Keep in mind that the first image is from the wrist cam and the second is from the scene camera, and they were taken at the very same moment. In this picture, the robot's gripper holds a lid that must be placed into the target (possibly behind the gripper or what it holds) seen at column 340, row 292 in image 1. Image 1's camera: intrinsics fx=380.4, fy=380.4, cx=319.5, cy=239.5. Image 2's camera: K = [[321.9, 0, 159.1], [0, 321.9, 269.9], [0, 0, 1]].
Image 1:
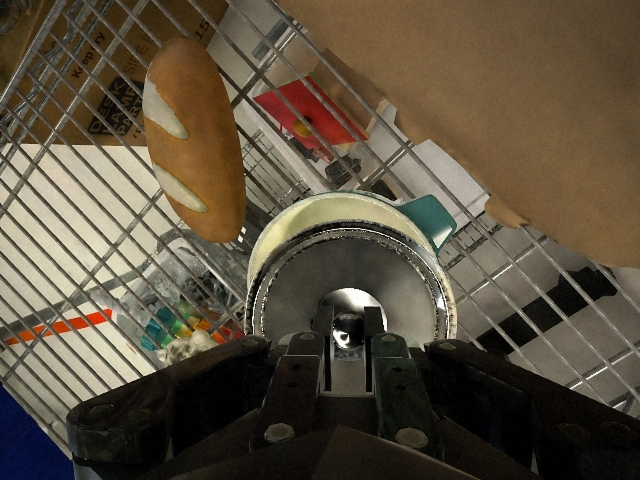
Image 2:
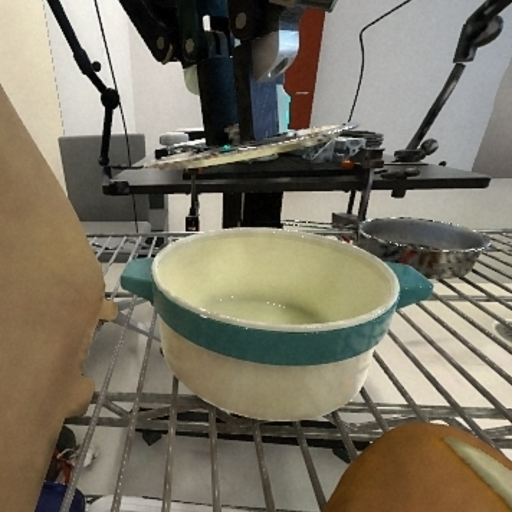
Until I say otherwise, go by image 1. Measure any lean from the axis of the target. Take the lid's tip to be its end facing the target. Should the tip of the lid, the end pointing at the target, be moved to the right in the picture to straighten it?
Yes
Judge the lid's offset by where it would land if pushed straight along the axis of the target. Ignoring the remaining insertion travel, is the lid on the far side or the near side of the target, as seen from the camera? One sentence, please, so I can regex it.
It is on the near side.
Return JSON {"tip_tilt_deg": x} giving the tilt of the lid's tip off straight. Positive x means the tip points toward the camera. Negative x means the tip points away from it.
{"tip_tilt_deg": -6}
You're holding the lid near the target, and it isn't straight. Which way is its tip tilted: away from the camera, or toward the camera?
away
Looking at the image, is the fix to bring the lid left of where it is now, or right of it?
The fix is to bring it left.
